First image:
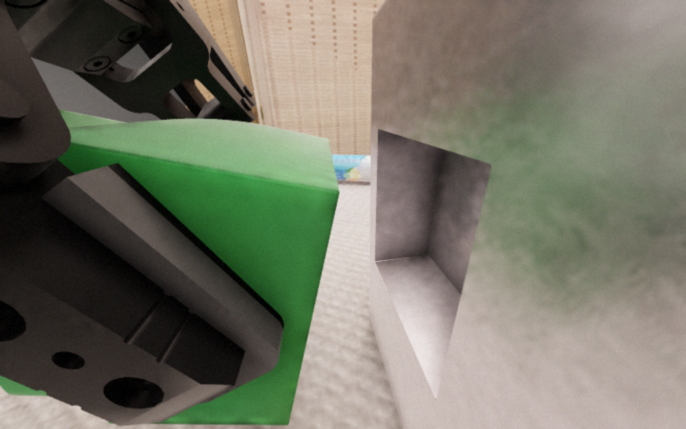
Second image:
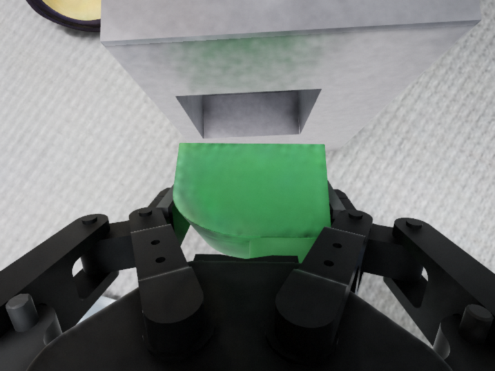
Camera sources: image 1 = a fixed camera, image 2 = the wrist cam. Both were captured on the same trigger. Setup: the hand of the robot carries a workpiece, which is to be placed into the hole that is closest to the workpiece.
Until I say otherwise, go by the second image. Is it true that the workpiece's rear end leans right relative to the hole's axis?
no
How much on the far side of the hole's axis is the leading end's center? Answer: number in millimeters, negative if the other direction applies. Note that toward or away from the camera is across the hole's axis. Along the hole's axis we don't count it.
1
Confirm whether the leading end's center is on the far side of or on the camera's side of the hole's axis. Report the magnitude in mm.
far side, 1 mm
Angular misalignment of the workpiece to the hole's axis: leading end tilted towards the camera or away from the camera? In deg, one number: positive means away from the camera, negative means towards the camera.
14
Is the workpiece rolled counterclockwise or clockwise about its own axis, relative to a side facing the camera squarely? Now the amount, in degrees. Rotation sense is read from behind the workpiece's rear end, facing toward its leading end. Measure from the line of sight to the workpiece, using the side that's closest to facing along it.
counterclockwise, 2°
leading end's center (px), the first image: (312,252)
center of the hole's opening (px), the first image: (401,239)
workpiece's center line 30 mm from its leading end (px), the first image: (213,239)
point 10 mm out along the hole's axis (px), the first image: (372,242)
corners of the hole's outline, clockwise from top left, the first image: (378,128), (492,164), (436,400), (374,261)
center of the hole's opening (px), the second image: (250,118)
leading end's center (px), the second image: (252,173)
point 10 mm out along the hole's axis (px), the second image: (250,136)
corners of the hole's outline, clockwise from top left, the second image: (175,96), (321,88), (300,134), (203,138)
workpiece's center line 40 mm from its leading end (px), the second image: (250,249)
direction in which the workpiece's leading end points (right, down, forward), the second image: [0.03, -0.93, 0.37]
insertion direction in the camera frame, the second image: [-0.04, -0.99, 0.13]
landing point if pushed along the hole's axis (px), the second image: (250,119)
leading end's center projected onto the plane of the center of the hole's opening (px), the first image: (401,242)
